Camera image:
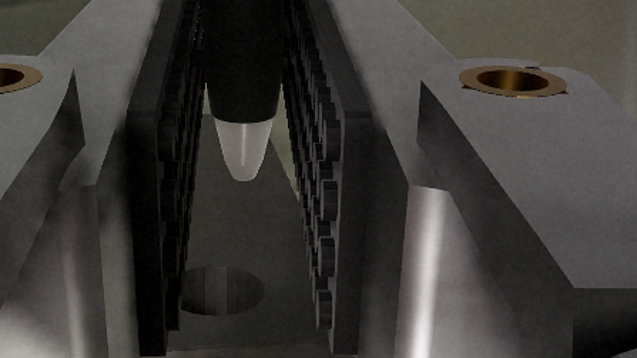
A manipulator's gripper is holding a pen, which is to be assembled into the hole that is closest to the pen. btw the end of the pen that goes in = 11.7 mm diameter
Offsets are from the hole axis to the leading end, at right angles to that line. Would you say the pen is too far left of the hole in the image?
No

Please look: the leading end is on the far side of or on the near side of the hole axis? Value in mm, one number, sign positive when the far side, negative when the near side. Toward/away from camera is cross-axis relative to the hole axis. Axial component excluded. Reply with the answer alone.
-2.6

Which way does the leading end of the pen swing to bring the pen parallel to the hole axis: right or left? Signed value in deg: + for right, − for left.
-1

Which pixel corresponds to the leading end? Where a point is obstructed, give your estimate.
(243, 177)

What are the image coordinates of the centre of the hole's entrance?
(215, 289)

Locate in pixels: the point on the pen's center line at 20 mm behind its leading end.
(243, 45)

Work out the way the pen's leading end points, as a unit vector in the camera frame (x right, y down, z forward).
[-0.01, 0.90, 0.43]

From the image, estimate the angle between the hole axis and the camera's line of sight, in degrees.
61°

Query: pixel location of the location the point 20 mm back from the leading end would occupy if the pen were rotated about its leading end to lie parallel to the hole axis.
(246, 46)

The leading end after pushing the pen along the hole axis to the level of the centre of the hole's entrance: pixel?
(241, 298)

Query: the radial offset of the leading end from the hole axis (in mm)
4.9 mm
